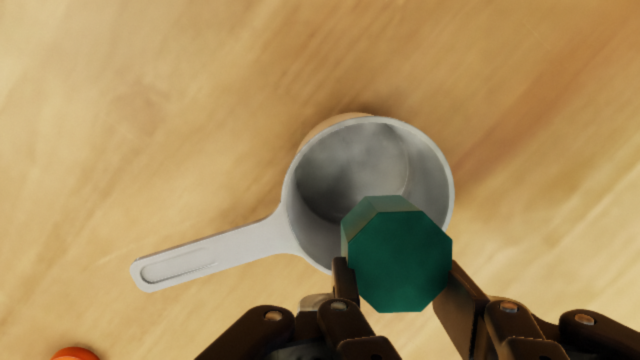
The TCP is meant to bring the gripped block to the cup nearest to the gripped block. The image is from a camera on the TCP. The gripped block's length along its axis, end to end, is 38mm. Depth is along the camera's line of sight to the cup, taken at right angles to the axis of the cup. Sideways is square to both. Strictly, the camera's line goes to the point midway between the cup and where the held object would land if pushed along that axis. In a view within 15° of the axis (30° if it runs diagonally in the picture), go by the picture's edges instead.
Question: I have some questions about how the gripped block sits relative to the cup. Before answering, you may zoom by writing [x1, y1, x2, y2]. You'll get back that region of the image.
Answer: [190, 40, 510, 360]
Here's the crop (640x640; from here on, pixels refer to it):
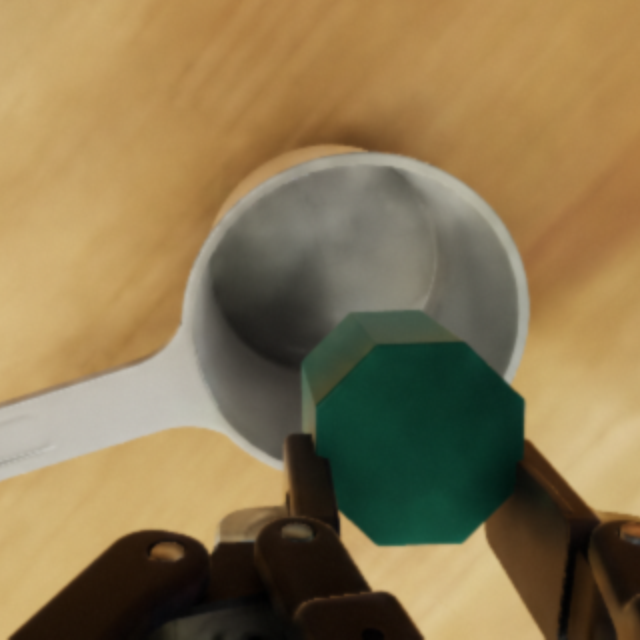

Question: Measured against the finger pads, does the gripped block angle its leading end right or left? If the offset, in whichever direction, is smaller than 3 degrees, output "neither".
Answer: neither

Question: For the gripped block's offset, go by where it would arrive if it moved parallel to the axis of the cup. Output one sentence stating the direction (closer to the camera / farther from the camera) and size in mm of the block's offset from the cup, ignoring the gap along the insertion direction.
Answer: The block is 7.9 mm farther from the camera.

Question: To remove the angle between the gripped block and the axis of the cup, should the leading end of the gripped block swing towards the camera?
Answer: Yes

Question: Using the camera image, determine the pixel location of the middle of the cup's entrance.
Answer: (357, 328)

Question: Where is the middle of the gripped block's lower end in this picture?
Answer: (385, 392)

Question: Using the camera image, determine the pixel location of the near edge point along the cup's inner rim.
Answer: (285, 183)

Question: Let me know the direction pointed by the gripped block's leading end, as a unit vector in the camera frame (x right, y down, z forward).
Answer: [-0.02, -0.11, 0.99]

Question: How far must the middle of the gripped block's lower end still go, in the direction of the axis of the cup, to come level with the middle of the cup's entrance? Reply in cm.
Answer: 2.22 cm
